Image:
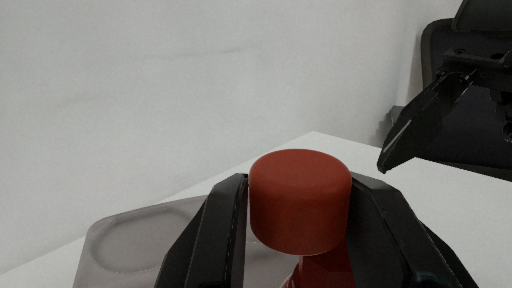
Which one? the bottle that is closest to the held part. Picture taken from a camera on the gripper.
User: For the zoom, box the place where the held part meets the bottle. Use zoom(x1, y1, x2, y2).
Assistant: zoom(200, 38, 450, 288)
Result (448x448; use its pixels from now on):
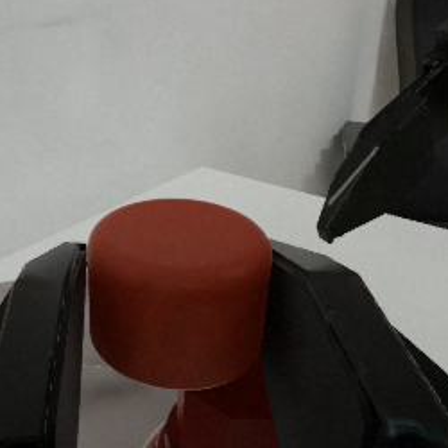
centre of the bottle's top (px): (246, 371)
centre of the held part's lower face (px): (174, 330)
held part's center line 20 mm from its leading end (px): (178, 231)
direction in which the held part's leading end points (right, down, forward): [0.02, 0.92, 0.40]
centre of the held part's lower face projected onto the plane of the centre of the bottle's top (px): (172, 370)
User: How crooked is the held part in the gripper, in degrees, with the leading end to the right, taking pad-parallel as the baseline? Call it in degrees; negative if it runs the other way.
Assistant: -1
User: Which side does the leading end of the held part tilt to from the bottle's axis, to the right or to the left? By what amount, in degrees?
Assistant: 0°
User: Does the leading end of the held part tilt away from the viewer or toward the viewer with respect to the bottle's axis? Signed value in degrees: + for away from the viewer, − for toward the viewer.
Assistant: +1
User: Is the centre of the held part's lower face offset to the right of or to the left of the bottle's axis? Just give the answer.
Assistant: left
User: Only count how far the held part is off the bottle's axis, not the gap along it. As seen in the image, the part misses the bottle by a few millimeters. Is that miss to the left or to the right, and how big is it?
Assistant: To the left, 13.4 mm
